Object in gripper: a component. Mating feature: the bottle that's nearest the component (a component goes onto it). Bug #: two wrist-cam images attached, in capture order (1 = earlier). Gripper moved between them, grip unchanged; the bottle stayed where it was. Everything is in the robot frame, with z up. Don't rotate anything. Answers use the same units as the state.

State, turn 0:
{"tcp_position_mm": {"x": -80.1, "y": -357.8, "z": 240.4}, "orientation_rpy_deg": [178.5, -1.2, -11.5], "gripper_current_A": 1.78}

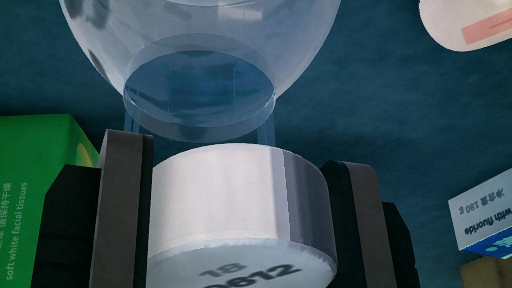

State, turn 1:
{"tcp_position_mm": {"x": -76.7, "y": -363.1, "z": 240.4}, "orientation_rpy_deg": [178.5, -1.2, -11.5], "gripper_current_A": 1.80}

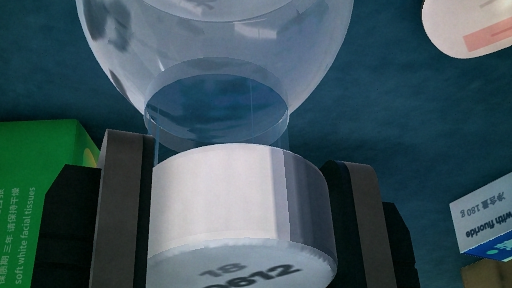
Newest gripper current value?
1.80 A
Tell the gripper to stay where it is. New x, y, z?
{"x": -76.7, "y": -363.1, "z": 240.4}
